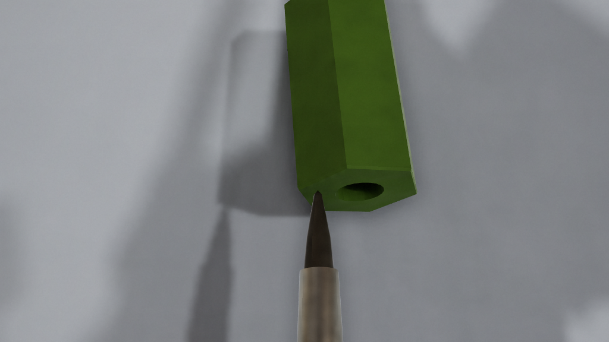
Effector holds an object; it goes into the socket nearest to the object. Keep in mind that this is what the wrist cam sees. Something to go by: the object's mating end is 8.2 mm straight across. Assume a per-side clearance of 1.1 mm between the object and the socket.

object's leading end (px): (317,190)
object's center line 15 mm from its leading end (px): (318,262)
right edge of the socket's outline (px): (384,189)
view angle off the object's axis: 68.7°
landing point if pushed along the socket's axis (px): (317,184)

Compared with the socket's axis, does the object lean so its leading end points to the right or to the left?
right

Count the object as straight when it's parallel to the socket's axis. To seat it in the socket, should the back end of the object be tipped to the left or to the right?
right

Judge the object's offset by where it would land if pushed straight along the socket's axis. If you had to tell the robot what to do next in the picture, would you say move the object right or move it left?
I'd say move it right.

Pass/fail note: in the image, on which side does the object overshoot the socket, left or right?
Left

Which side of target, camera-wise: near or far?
Near.

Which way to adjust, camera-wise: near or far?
Far.
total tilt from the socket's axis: 4.0°
